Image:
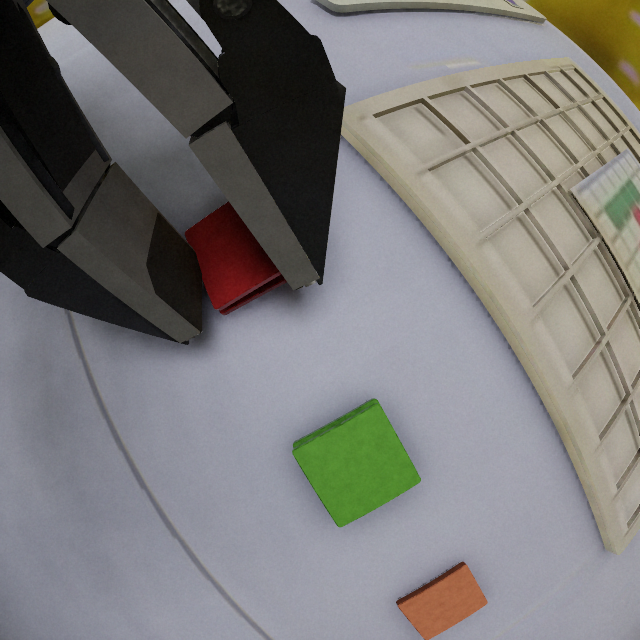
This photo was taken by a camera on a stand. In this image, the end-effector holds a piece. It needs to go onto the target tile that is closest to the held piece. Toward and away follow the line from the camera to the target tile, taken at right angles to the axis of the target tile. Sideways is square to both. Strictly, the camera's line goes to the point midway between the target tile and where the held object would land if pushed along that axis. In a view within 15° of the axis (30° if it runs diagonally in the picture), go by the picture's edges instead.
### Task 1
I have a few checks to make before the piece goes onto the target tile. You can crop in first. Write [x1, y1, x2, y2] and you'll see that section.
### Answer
[150, 170, 350, 370]
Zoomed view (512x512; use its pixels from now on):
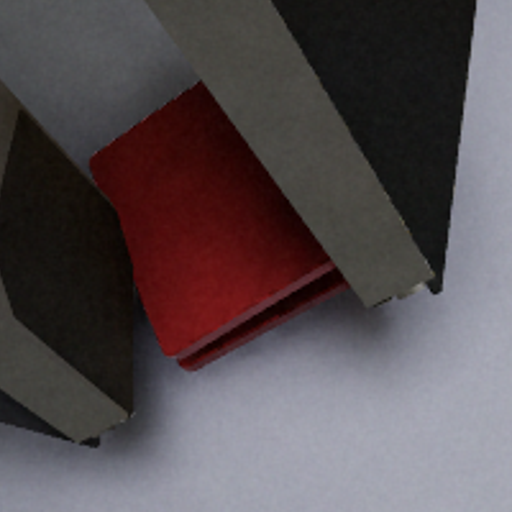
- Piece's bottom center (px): [231, 196]
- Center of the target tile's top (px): [235, 217]
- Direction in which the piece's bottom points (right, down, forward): [0.19, 0.06, 0.98]
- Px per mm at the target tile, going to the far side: 8.0
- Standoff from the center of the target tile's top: 6.3 mm
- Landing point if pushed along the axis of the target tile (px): [242, 219]
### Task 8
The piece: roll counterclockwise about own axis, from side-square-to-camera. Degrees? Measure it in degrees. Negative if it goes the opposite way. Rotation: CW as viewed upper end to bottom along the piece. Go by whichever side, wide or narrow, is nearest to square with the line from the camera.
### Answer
-28
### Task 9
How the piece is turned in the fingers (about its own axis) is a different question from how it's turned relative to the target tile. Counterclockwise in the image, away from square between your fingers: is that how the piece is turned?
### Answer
Yes
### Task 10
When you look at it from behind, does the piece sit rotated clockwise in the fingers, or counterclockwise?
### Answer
counterclockwise
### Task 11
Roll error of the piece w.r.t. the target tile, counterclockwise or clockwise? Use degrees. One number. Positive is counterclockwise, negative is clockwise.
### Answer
-2
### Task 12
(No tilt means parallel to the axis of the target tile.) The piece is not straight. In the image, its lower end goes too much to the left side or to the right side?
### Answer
right
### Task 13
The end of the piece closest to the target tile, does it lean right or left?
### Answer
It leans right.
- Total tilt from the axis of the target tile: 15°
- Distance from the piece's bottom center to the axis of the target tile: 0.8 mm
